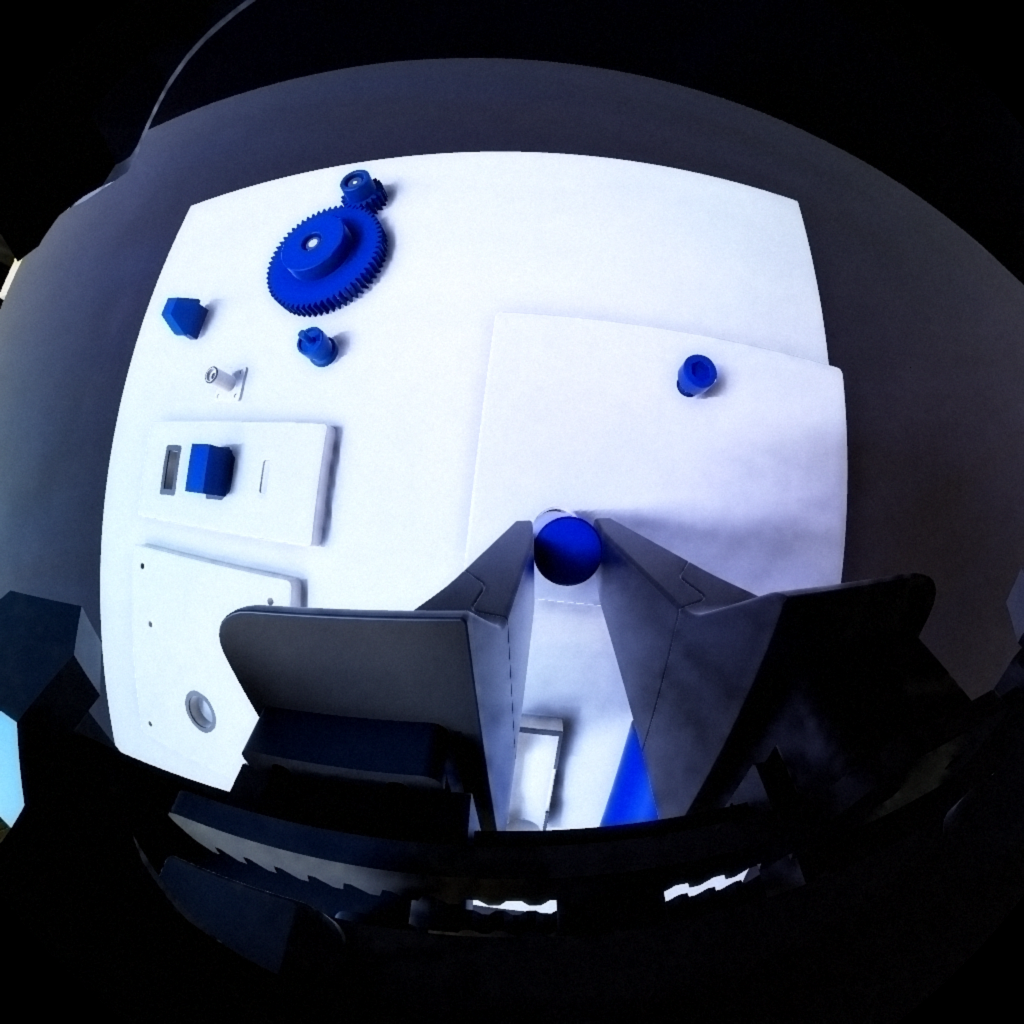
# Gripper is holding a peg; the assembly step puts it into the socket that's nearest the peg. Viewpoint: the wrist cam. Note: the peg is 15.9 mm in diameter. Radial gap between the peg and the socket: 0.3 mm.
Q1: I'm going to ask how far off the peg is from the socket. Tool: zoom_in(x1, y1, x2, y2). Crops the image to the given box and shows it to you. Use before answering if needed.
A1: zoom_in(490, 490, 590, 590)
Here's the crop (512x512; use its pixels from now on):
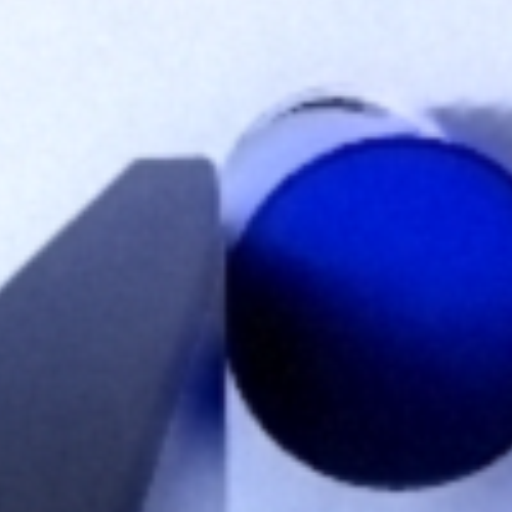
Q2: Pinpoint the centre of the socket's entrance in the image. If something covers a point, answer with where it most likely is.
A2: [344, 209]
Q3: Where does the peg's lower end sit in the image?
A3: [323, 229]
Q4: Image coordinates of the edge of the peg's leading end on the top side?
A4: [323, 108]
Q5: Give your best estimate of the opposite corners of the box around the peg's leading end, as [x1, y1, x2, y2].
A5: [202, 108, 443, 349]
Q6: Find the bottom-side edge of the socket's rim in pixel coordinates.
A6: [344, 335]
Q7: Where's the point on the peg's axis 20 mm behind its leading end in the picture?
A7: [347, 256]
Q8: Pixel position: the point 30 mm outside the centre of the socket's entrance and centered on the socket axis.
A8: [360, 202]
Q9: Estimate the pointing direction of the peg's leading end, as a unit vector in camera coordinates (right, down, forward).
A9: [0.02, -0.03, 1.00]
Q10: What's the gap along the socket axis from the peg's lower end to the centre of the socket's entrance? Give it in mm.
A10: Can't tell exactly when looking along the axis: probably 0 to 6 mm. A look from the side would settle it.
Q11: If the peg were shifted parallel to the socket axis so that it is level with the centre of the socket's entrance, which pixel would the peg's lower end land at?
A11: [322, 229]
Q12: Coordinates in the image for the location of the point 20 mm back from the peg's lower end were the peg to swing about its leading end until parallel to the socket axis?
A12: [329, 227]
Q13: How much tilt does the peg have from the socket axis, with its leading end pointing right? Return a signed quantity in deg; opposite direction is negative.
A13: -3
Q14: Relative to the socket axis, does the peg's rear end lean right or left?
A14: right
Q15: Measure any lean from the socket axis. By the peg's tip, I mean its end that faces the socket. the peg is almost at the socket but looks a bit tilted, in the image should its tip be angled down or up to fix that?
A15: its tip should be angled down.
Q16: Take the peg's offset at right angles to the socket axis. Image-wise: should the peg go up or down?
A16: Up
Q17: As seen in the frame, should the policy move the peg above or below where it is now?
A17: Above
